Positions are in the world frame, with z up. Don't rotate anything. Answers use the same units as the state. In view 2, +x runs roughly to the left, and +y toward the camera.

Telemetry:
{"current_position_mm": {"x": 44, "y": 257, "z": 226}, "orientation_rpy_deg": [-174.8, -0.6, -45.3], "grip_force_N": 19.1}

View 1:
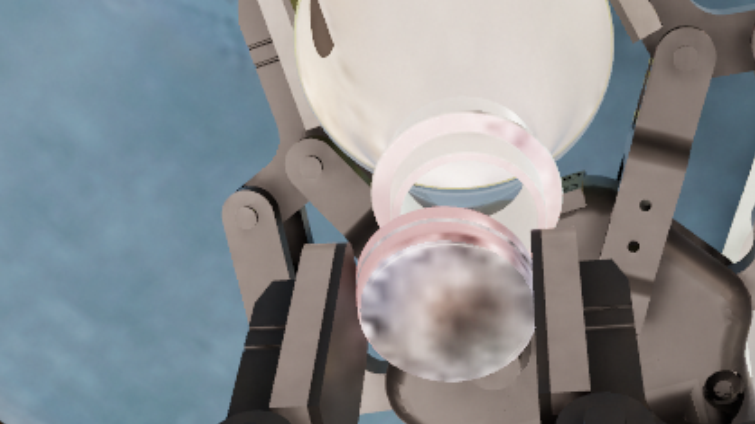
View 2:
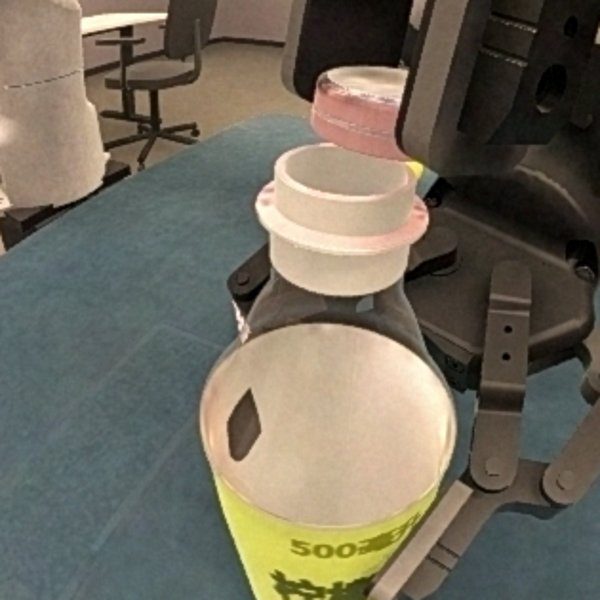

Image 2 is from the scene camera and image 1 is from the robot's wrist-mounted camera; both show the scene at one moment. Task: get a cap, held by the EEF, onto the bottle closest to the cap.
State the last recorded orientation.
[-174.8, -0.6, -45.3]

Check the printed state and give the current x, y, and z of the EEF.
{"x": 44, "y": 257, "z": 226}

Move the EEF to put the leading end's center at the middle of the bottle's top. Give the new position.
{"x": 51, "y": 259, "z": 219}
